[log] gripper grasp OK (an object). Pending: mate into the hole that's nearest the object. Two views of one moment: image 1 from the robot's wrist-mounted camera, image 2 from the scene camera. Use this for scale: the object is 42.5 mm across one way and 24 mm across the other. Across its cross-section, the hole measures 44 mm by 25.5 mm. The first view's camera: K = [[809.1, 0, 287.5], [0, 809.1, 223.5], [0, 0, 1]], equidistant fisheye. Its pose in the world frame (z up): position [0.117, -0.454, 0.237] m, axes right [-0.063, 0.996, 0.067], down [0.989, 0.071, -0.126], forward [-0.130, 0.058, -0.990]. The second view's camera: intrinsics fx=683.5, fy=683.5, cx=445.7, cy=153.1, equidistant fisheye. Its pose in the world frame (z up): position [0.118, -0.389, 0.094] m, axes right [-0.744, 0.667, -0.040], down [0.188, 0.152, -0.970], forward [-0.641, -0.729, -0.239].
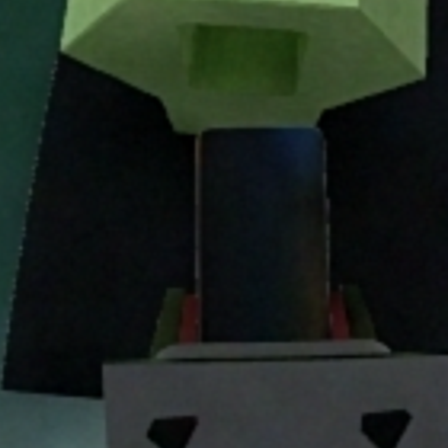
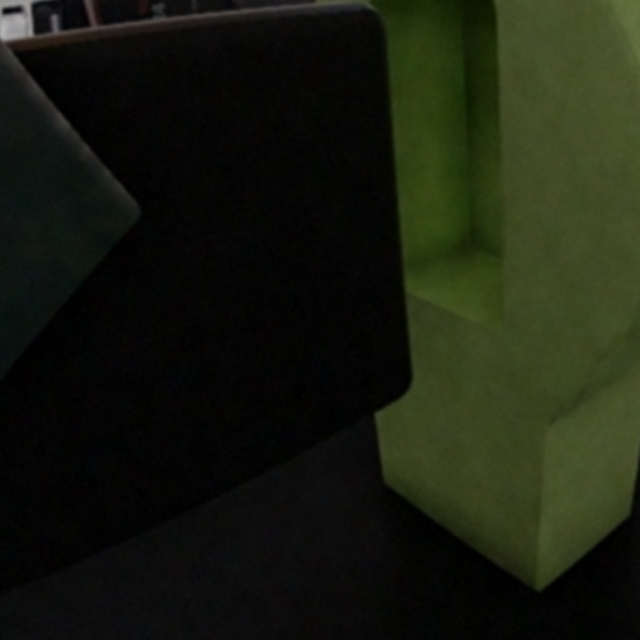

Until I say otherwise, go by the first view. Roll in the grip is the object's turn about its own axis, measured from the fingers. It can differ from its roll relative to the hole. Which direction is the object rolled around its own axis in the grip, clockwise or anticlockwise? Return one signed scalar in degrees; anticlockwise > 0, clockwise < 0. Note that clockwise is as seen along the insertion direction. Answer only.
0
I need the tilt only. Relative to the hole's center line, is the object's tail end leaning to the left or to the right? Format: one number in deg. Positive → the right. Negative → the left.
5
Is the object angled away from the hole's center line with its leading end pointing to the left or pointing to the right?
Left
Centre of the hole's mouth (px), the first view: [242, 63]
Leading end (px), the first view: [259, 147]
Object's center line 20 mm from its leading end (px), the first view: [260, 242]
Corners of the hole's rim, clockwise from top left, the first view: [175, 22], [310, 31], [294, 96], [188, 89]
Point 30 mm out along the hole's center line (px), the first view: [231, 201]
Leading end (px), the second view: [337, 196]
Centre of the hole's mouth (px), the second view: [431, 156]
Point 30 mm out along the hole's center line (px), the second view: [222, 209]
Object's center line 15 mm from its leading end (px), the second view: [220, 232]
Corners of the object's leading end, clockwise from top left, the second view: [264, 12], [394, 2], [423, 391], [301, 330]
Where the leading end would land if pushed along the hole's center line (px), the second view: [456, 164]
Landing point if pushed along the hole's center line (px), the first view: [265, 65]
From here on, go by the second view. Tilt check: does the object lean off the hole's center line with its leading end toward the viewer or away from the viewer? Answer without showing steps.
Away
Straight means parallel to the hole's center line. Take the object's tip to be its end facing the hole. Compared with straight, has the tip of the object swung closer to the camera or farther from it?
farther
